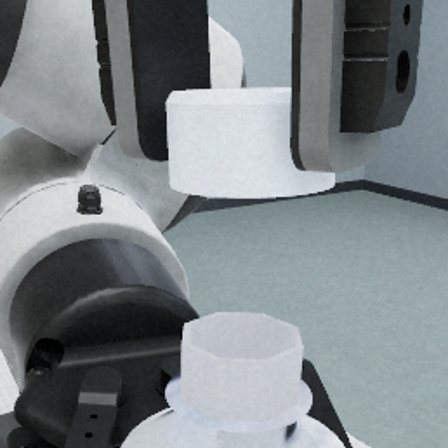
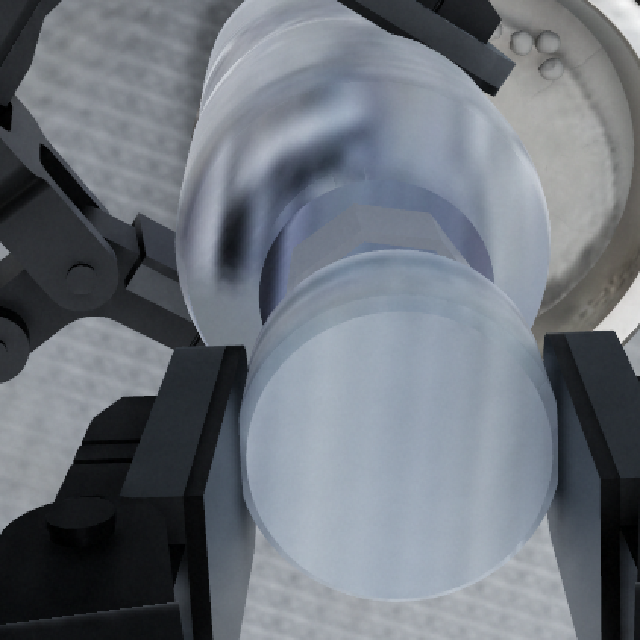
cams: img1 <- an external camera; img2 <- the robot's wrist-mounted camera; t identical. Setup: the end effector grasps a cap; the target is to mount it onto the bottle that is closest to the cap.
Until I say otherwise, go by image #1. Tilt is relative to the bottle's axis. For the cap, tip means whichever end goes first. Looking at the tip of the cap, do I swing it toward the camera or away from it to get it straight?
Away

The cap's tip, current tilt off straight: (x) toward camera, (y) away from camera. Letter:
x

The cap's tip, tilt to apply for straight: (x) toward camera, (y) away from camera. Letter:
y

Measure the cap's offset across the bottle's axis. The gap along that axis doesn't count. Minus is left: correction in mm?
-0.6 mm

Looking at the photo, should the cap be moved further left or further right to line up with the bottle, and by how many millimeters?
Further left, 0.6 mm

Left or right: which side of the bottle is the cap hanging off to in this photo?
right

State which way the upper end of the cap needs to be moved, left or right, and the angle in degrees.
Right, 3 degrees

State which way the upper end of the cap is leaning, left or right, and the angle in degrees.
Left, 3 degrees

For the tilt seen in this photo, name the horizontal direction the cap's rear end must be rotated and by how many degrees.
Right, 3°

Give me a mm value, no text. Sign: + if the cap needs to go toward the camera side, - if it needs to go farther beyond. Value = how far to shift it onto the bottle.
3.4

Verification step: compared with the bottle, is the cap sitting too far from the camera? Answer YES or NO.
YES
